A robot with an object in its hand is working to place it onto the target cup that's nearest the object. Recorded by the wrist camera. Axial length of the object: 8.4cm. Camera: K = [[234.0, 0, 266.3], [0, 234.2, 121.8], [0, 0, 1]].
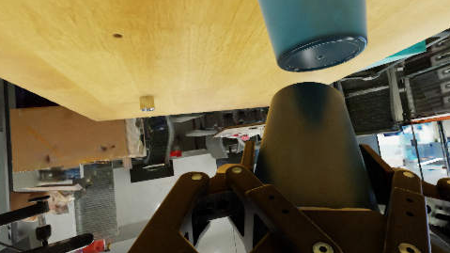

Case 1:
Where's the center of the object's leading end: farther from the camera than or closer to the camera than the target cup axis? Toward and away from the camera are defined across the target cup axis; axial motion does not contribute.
farther
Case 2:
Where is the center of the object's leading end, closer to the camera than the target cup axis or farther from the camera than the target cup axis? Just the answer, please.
farther
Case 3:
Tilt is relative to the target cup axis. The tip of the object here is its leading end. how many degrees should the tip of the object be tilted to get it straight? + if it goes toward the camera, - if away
+27°
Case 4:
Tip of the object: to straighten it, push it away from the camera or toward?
Toward
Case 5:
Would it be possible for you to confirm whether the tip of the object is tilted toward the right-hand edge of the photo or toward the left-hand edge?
It is tilted toward the right-hand edge.
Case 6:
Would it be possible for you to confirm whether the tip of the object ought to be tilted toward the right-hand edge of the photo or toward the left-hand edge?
It ought to be tilted toward the left-hand edge.
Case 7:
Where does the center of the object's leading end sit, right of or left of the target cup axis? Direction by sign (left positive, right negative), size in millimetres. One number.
15
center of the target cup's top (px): (321, 58)
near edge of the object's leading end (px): (302, 80)
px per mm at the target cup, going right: 1.7
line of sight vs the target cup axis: 73 deg
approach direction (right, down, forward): [-0.15, -0.99, 0.09]
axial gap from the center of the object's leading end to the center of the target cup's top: 21 mm
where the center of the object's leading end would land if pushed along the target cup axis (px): (301, 76)
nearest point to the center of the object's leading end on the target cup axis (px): (327, 92)
